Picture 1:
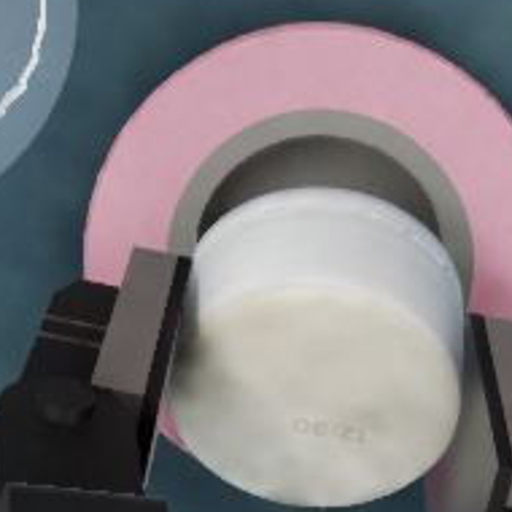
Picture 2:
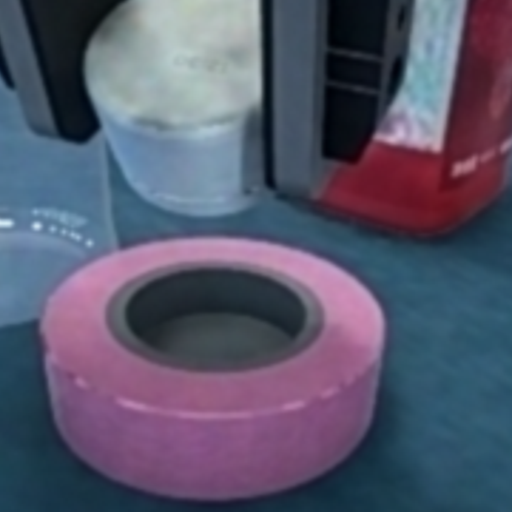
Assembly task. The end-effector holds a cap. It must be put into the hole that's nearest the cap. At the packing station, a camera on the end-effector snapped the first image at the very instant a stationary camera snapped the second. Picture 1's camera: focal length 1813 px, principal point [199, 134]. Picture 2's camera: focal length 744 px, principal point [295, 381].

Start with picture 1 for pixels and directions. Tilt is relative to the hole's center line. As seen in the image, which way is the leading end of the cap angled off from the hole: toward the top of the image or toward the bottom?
top
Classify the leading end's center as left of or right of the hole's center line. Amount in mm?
0.1 mm left
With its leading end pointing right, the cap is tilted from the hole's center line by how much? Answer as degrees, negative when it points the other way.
+3.5
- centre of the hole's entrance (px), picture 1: [319, 262]
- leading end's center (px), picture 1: [321, 299]
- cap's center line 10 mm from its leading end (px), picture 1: [316, 356]
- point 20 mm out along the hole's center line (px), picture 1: [321, 286]
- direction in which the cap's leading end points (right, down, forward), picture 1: [0.11, -0.55, 0.83]
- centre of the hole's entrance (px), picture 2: [216, 310]
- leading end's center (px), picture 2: [216, 138]
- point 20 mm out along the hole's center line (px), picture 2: [216, 207]
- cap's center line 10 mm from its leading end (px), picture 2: [204, 88]
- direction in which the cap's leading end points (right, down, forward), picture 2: [0.08, 0.44, 0.90]
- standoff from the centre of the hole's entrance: 31.4 mm
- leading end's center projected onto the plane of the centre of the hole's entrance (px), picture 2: [216, 308]
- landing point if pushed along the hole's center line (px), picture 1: [318, 258]
